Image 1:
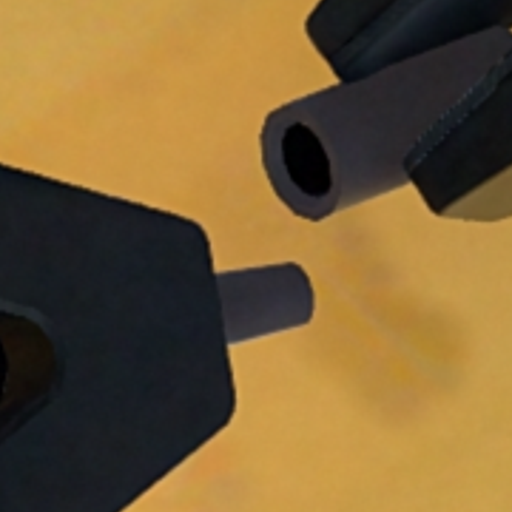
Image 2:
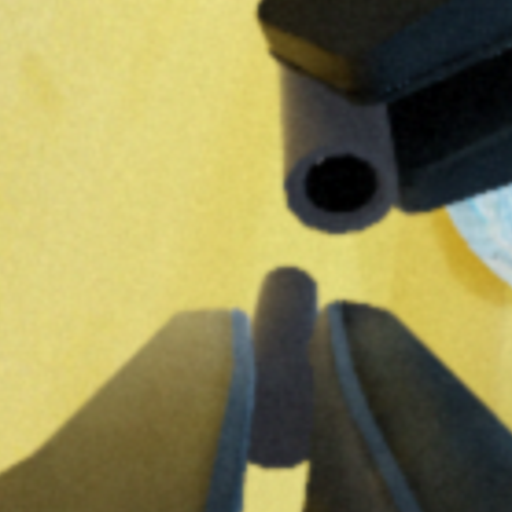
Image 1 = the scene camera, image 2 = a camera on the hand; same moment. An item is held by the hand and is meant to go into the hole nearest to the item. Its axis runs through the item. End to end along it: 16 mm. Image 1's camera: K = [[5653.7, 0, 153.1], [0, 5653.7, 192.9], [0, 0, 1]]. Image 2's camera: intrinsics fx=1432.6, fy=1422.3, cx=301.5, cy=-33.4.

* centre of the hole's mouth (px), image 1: [301, 163]
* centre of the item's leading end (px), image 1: [297, 294]
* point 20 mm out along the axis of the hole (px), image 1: [75, 249]
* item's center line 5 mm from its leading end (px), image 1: [236, 306]
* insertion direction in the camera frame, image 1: [0.78, -0.29, 0.56]
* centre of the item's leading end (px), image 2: [288, 291]
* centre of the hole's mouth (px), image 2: [341, 189]
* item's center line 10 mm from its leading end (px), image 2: [280, 373]
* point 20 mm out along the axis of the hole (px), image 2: [357, 391]
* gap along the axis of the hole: 1.4 mm
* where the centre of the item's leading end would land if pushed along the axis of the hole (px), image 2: [288, 279]
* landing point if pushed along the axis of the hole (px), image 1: [312, 287]
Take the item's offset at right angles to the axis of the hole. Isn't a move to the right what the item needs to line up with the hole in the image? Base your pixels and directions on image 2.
Yes
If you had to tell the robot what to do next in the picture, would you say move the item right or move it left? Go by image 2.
I'd say move it right.
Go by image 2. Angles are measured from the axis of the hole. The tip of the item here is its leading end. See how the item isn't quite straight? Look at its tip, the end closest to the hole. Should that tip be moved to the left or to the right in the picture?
Left
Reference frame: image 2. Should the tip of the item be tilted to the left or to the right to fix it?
The tip should be tilted to the left.
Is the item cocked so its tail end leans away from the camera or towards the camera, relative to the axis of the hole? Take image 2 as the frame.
towards
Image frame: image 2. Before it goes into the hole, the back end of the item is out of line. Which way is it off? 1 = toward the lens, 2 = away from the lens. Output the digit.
1
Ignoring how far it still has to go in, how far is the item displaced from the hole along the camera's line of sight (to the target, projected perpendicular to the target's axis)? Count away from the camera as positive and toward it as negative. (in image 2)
+8.3 mm
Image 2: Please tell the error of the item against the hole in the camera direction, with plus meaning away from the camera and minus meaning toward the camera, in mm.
+8.3 mm
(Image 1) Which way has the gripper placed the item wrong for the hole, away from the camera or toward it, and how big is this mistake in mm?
Away from the camera, 4.2 mm.
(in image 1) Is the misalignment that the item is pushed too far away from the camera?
Yes
